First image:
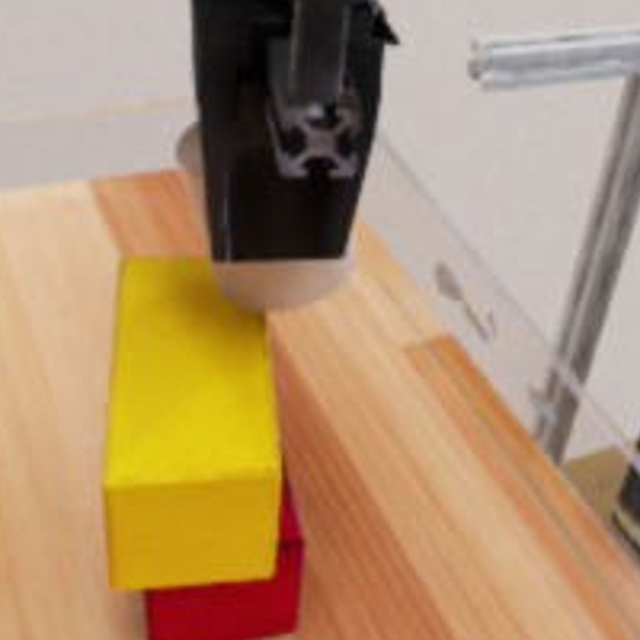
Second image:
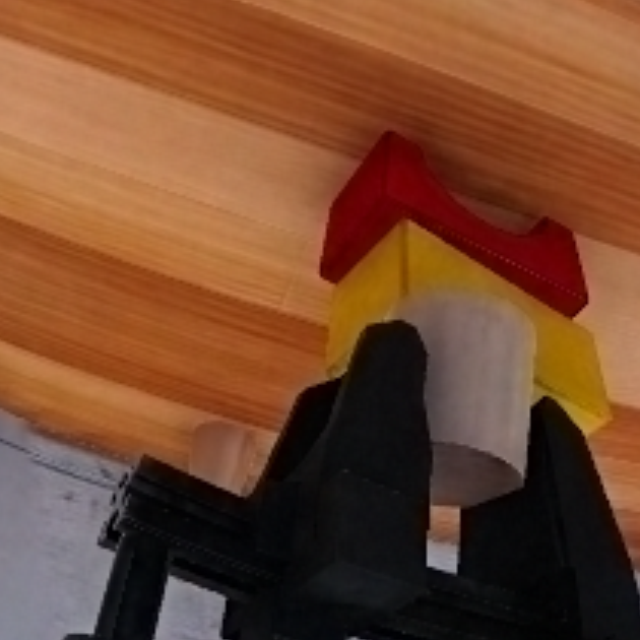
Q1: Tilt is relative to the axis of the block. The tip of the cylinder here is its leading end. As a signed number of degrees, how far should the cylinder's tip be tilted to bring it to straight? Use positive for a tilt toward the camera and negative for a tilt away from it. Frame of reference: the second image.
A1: -10°
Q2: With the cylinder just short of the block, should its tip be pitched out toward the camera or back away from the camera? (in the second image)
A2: Back away from the camera
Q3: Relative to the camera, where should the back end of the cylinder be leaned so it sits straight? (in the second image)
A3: Toward the camera
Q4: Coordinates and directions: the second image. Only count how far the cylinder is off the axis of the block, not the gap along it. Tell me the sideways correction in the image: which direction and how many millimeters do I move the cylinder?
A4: Right, 2.2 mm
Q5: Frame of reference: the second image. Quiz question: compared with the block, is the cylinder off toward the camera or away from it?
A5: Toward it
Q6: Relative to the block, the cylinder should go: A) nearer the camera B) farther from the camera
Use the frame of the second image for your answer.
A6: B
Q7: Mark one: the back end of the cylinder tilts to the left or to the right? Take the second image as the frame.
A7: left
